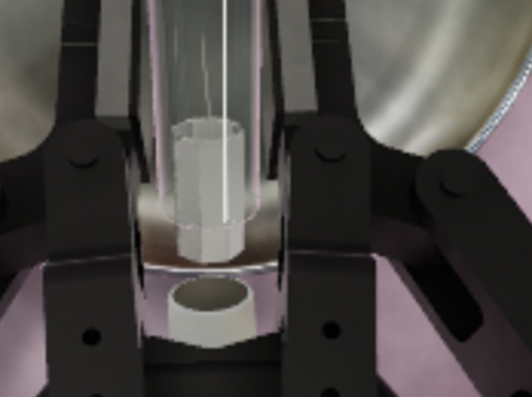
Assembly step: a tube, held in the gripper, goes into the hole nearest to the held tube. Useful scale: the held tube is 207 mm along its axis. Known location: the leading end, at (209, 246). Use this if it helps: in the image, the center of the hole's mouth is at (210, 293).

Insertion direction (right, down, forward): [0.03, 0.89, 0.46]
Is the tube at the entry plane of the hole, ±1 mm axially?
No
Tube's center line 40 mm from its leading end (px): (205, 58)
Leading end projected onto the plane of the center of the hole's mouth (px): (211, 279)
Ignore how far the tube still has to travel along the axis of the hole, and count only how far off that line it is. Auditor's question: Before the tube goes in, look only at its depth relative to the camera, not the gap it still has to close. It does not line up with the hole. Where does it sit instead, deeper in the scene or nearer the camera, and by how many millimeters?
Deeper in the scene, 7 mm
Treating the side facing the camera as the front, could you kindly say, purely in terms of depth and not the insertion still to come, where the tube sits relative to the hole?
Behind it
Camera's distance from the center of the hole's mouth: 17.0 cm
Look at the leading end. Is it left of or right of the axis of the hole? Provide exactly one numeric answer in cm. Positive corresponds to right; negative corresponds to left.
0.0
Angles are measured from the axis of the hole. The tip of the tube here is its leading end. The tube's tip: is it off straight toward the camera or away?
Away, by 5°.
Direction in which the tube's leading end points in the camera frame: [0.00, 0.84, 0.54]
